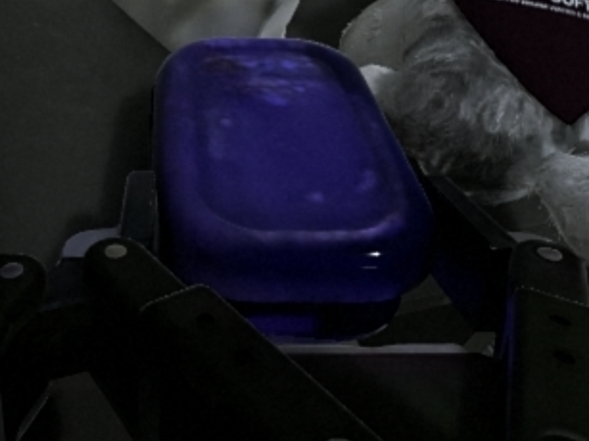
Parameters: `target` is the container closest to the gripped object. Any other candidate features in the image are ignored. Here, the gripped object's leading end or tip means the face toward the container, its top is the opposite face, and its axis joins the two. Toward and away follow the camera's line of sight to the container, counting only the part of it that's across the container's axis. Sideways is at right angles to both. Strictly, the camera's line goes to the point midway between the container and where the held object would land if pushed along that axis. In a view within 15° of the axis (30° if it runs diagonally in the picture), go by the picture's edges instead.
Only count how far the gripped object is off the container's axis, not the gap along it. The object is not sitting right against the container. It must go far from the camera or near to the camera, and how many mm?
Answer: Far from the camera, by 4.8 mm.
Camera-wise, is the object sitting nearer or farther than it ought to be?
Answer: nearer
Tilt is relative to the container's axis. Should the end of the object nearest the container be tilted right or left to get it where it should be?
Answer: left
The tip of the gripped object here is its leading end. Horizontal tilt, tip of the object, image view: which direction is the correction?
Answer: Left
